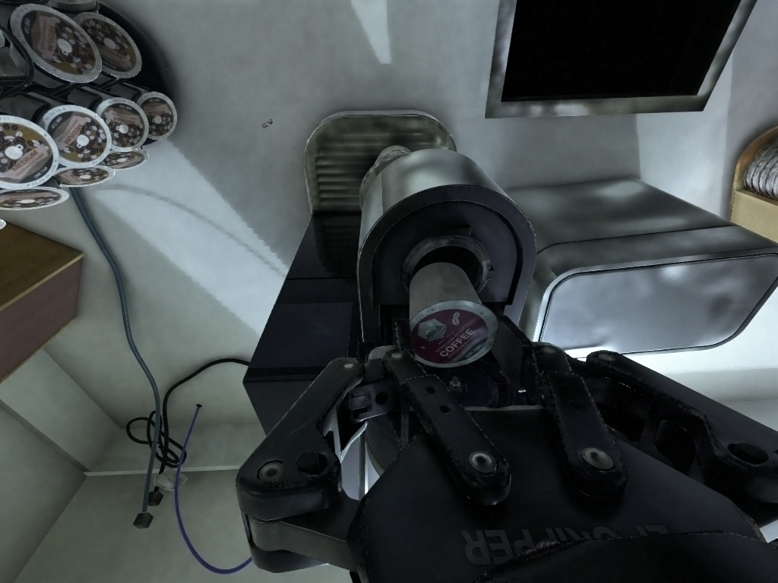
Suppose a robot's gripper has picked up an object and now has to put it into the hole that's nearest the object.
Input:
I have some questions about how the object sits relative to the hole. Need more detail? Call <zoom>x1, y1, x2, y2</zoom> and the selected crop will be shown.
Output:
<zoom>370, 190, 530, 350</zoom>
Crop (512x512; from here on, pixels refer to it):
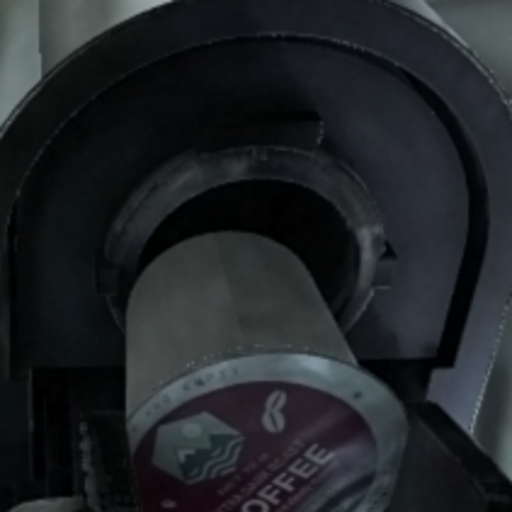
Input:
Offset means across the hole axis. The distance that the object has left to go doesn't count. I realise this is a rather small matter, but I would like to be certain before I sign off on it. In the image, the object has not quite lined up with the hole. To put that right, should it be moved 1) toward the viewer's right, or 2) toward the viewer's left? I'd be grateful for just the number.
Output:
1
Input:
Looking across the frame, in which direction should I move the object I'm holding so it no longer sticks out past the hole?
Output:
To the right.
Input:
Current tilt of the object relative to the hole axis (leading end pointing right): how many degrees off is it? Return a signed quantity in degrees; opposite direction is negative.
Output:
1.0
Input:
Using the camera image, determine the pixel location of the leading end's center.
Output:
x=219, y=308
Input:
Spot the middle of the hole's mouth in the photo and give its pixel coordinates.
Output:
x=246, y=279
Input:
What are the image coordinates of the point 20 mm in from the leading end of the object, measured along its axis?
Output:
x=235, y=373
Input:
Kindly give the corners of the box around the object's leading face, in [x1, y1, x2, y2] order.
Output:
[126, 229, 313, 379]
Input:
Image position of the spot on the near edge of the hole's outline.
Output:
x=219, y=185
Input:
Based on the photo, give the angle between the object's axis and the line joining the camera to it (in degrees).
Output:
37.7
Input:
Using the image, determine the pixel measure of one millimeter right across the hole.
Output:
5.0
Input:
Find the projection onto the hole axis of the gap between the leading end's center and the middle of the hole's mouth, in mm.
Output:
7.6
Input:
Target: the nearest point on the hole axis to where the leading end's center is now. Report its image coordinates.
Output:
x=253, y=300
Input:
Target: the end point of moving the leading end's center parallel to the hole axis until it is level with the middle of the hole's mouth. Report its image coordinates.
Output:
x=214, y=287
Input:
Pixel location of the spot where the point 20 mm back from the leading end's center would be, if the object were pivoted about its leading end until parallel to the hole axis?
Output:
x=237, y=371
